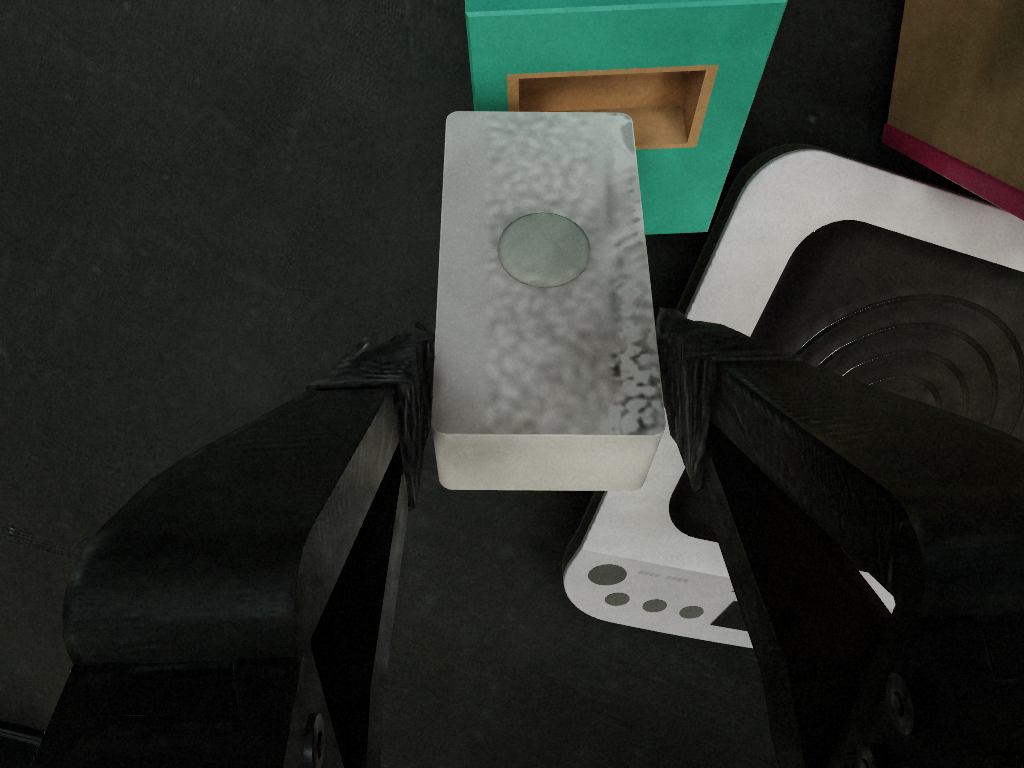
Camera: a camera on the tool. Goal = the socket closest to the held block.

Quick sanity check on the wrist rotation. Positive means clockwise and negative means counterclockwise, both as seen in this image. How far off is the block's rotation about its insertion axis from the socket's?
2°
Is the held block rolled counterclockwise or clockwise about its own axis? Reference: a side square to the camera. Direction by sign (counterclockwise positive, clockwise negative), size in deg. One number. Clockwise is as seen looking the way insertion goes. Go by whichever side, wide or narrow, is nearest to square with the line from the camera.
-3
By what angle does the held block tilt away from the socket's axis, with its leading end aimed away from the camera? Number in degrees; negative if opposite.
8
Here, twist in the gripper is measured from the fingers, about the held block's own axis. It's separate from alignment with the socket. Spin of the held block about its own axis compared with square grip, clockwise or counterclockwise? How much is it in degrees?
clockwise, 1 degree
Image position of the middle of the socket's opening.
(607, 112)
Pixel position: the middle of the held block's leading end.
(537, 151)
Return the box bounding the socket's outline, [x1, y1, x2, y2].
[518, 70, 706, 151]
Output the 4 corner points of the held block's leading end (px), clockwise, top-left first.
(448, 109), (630, 112), (616, 189), (452, 187)
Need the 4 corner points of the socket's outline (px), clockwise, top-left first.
(518, 78), (706, 70), (687, 143), (520, 151)
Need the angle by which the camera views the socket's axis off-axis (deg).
50 degrees
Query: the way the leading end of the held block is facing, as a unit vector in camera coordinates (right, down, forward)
[0.00, -0.86, 0.50]
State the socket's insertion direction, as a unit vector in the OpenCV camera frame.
[-0.04, -0.92, 0.39]
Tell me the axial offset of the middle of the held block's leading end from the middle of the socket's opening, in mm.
9 mm
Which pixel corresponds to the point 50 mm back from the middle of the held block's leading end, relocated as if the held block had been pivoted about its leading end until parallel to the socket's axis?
(550, 375)
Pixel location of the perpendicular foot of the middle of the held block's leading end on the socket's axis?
(611, 146)
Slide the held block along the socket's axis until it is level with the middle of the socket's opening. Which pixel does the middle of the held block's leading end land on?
(535, 118)
